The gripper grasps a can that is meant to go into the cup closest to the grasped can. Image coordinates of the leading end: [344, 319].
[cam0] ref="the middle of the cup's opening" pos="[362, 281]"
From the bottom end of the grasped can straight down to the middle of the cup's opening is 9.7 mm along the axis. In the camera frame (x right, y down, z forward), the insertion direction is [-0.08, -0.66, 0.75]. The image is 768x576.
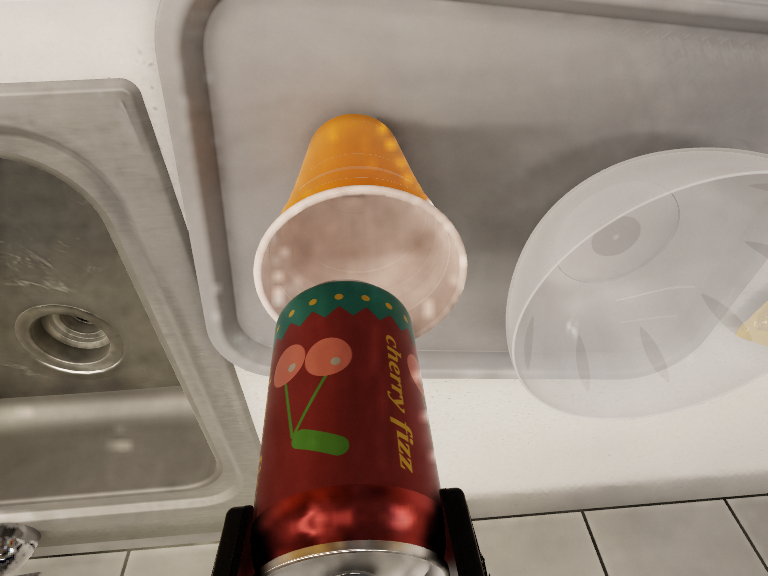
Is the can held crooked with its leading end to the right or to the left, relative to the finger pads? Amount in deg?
0°
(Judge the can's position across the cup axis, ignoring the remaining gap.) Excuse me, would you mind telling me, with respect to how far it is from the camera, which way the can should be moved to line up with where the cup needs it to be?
Nearer the camera
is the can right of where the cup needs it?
no
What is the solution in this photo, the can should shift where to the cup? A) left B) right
B
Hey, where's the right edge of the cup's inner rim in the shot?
[460, 277]
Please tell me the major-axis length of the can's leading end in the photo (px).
109 px
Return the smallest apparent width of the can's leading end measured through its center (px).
78 px
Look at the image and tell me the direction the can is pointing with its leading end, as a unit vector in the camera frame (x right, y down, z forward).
[-0.08, -0.66, 0.75]
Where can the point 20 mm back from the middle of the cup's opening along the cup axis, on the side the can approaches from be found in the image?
[364, 314]
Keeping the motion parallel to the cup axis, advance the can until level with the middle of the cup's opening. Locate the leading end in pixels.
[344, 303]
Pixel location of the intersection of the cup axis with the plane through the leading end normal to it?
[363, 296]
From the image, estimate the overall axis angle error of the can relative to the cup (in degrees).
0°
